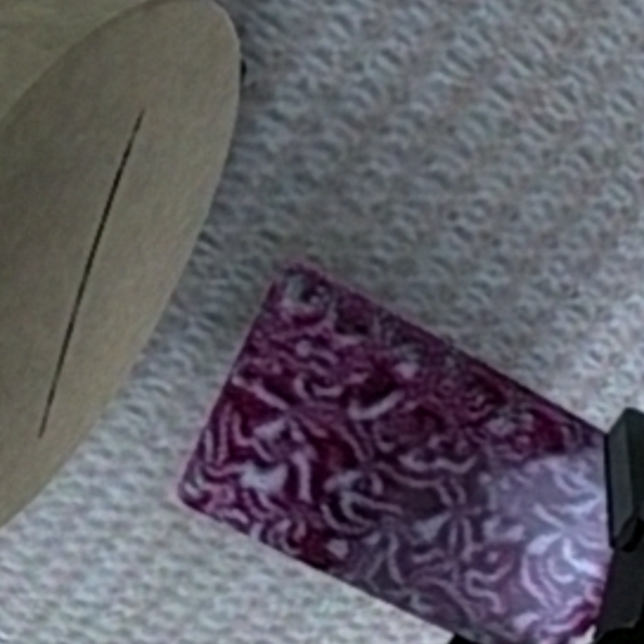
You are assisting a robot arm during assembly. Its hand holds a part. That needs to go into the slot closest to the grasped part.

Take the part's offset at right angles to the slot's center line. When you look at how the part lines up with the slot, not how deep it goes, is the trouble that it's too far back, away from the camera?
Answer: Yes

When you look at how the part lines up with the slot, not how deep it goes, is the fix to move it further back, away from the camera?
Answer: No

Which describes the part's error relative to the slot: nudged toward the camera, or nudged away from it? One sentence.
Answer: It's nudged away from the camera.

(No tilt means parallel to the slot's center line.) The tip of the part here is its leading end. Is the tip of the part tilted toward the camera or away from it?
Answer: toward

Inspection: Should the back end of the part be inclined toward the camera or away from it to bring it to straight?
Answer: The back end should be inclined 6° toward the camera.

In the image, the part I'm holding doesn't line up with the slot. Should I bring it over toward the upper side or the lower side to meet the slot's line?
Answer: upper

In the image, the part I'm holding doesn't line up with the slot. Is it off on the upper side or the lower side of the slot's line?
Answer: lower

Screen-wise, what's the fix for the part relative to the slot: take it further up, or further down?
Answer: Take it further up on the screen.
